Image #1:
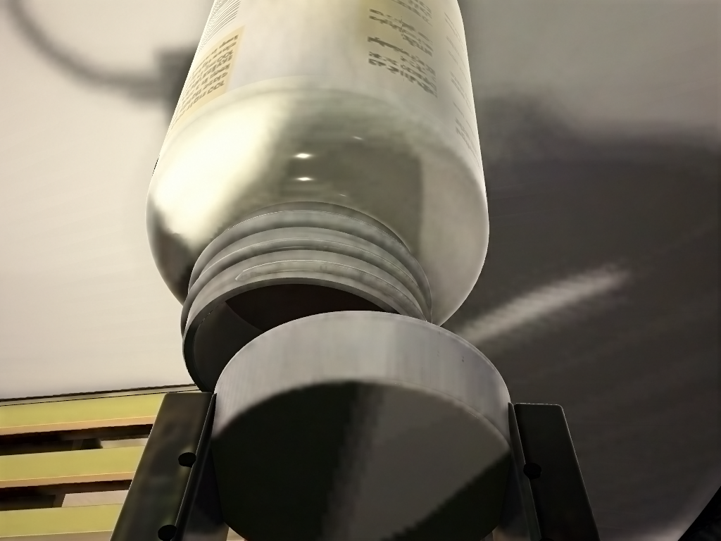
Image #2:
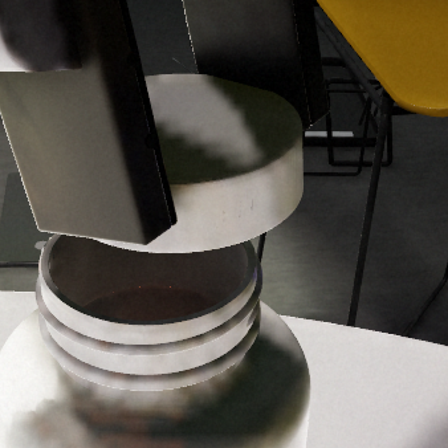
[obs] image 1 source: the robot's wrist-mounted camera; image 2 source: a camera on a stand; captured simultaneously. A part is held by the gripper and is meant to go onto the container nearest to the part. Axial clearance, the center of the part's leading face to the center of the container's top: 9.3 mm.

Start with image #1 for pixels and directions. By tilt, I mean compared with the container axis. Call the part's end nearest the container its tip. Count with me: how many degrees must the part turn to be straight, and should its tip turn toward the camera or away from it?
3.8 degrees, toward the camera.
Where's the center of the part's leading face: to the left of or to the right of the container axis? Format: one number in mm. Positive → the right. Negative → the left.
+8.5
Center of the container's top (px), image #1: (303, 362)
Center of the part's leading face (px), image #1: (361, 418)
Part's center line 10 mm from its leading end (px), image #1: (359, 480)
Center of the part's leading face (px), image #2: (180, 186)
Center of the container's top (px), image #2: (148, 257)
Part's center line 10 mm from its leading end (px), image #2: (176, 130)
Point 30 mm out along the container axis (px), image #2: (143, 88)
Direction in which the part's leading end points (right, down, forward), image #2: [-0.02, 0.82, 0.58]
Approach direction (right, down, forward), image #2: [-0.08, 0.79, 0.61]
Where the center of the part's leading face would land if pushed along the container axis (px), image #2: (180, 233)
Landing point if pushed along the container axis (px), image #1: (363, 365)
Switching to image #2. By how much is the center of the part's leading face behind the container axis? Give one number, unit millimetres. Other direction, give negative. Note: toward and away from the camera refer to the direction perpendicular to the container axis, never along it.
+6.7
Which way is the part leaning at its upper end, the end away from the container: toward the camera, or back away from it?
Back away from it
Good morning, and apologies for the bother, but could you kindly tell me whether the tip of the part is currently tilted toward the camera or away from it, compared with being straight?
Toward
